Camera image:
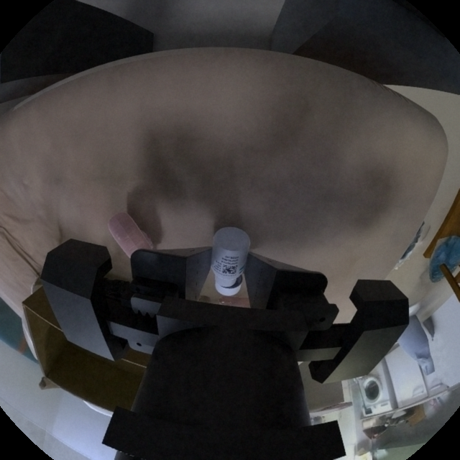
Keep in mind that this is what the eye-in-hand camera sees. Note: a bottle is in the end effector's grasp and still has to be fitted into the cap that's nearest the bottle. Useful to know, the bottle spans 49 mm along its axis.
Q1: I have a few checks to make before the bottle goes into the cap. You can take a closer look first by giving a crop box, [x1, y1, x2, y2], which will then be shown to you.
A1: [180, 200, 280, 300]
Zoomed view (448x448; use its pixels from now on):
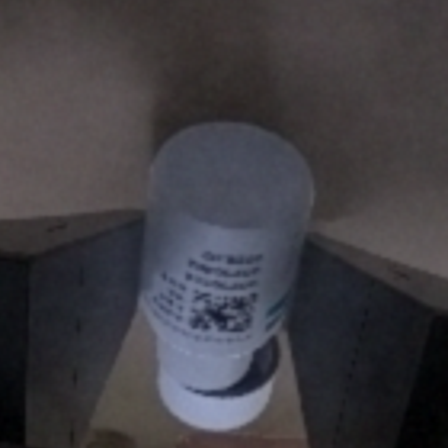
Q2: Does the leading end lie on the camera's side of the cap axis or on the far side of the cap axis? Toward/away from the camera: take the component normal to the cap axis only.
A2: camera's side
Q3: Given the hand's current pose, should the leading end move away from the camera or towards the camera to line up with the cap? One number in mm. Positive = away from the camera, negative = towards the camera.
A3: 2.1
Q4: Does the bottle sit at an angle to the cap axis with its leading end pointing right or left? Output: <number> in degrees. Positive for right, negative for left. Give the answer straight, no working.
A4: -1
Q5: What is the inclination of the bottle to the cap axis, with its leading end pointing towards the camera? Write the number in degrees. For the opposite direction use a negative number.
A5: -1
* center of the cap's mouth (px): (219, 348)
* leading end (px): (204, 351)
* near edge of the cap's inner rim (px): (214, 390)
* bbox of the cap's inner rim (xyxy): [167, 308, 272, 390]
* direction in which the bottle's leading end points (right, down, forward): [-0.12, 0.77, 0.63]
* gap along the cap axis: 1.0 mm
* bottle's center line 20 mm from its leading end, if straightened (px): (213, 283)
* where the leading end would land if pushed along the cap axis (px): (203, 354)
